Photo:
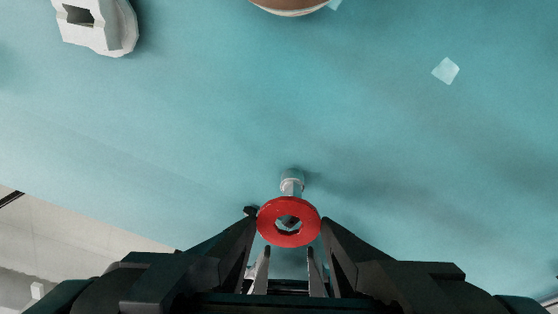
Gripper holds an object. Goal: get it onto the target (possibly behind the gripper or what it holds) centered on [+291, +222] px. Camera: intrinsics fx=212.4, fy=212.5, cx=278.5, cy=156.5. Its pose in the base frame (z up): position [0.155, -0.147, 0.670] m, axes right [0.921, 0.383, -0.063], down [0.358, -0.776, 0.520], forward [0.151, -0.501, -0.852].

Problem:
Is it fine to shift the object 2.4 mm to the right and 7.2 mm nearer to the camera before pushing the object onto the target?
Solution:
Not yet. That move goes the wrong way. Tilt the object's tail end 3° further from the camera, pivoting on its leading end. Shift the object 2.4 mm to the right and 7.2 mm further from the camera. Then guide it straight on.
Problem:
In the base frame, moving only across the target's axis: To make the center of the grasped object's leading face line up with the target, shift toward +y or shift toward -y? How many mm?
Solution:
-y, 5.7 mm
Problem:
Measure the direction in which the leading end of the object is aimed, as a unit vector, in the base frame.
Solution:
[0.01, -0.04, -1.00]
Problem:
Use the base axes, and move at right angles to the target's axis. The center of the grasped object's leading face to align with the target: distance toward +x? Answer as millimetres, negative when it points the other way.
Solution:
+5.1
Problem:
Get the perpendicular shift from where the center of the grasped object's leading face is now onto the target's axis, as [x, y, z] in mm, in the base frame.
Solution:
[5.1, -5.7, 0.0]
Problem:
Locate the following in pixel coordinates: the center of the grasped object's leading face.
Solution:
(288, 220)
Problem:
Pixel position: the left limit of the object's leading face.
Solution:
(256, 219)
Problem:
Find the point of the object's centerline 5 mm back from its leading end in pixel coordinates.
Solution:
(288, 226)
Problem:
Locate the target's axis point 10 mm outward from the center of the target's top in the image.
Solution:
(291, 233)
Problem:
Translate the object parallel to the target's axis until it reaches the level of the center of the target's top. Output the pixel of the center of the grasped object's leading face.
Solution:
(288, 215)
